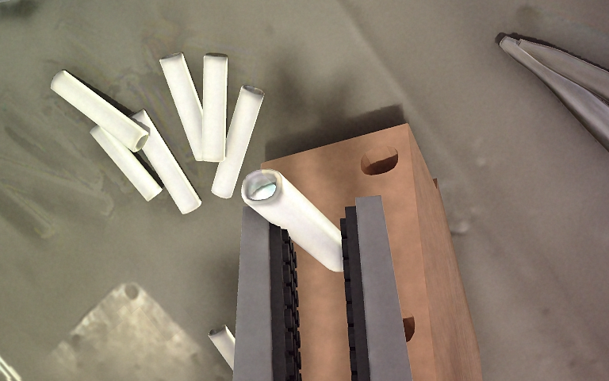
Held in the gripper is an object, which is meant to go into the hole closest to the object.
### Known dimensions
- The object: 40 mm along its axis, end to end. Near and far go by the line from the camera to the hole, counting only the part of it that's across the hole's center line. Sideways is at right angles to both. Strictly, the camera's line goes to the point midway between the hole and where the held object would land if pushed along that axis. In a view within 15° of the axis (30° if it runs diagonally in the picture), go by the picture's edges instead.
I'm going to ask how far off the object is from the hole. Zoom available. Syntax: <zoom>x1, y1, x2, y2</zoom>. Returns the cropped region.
<zoom>200, 71, 510, 381</zoom>
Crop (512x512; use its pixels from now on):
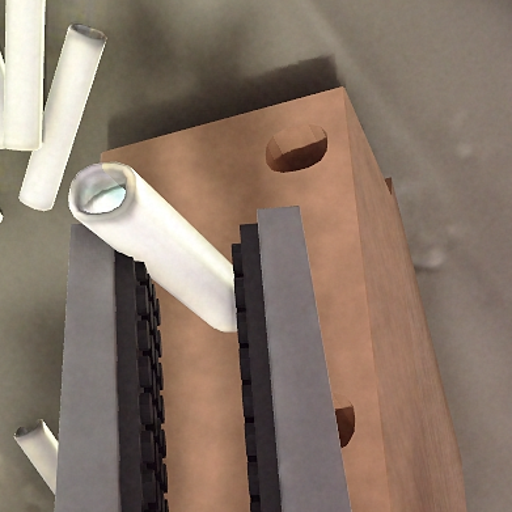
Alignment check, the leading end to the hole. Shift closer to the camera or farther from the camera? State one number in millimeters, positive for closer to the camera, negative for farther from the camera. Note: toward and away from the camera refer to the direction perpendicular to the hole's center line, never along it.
4.0
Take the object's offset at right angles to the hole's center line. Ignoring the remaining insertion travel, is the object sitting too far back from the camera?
Yes.
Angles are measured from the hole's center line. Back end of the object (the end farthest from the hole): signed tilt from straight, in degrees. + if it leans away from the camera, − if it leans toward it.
-13°
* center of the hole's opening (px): (317, 423)
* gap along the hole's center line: 26.7 mm
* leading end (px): (235, 308)
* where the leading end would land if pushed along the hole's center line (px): (300, 405)
